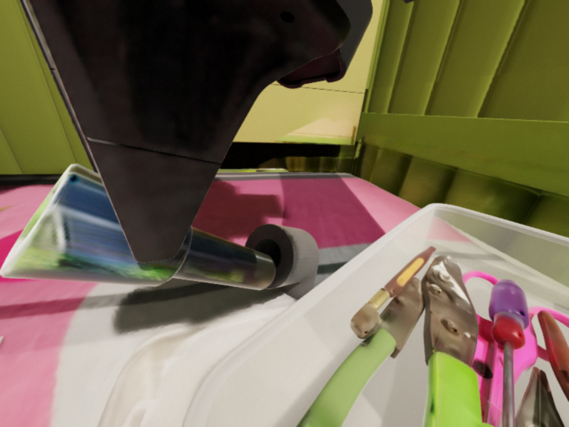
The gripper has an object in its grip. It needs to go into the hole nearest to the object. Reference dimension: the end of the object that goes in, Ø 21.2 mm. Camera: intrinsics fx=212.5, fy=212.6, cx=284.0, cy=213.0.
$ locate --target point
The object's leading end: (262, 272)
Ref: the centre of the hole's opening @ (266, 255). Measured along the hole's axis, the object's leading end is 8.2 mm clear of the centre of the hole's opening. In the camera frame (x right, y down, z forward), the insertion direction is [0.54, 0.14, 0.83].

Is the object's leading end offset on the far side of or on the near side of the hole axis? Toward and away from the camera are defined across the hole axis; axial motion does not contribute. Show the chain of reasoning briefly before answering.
Leading end at (262, 272), hole at (266, 255)
Gap along the axis ≈ 8.2 mm
Pushed straight in, it lands at (270, 270)
Its miss has a component of 3.2 px to the near side
Scale that way ≈ 1.25 px/mm
Offset = 3.2 / 1.25 = 2.6 mm
Answer: near side
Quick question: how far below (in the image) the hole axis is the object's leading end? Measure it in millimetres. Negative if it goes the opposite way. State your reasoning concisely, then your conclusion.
Leading end at (262, 272), hole at (266, 255)
Gap along the axis ≈ 8.2 mm
Pushed straight in, it lands at (270, 270)
Its miss has a component of 15.7 px toward the bottom of the picture
Scale that way ≈ 1.6 px/mm
Offset = 15.7 / 1.6 = 9.8 mm
Answer: +9.8
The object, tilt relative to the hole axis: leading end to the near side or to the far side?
near side
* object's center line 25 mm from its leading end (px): (231, 263)
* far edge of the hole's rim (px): (253, 256)
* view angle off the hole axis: 37°
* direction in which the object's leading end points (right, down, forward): [0.57, 0.37, 0.73]
